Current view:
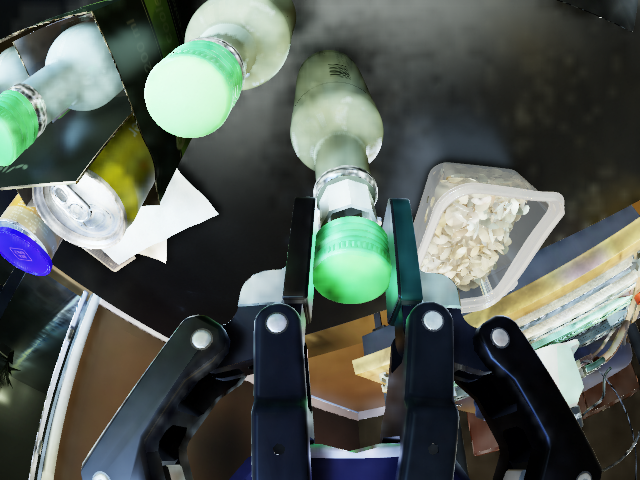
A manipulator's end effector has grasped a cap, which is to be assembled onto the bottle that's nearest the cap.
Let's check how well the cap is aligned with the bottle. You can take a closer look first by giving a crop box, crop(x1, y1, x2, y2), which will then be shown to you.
crop(270, 170, 410, 310)
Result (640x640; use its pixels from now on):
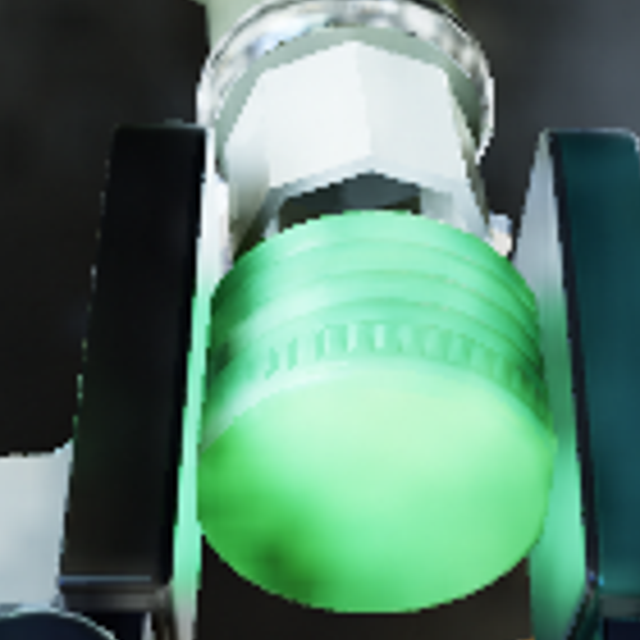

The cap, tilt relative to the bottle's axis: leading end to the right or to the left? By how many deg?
3° right

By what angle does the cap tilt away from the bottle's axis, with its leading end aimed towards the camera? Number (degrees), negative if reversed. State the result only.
-7
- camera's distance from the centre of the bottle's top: 11.5 cm
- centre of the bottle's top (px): (364, 257)
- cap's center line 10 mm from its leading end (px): (374, 431)
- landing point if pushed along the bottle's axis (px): (362, 274)
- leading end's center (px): (370, 337)
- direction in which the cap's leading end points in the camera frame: [0.04, -0.65, 0.76]
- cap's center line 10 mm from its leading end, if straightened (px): (383, 441)

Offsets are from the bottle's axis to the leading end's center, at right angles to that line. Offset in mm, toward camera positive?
-1.8 mm

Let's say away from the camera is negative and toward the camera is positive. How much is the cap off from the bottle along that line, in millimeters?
-1.8 mm
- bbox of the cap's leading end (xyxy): [200, 199, 539, 455]
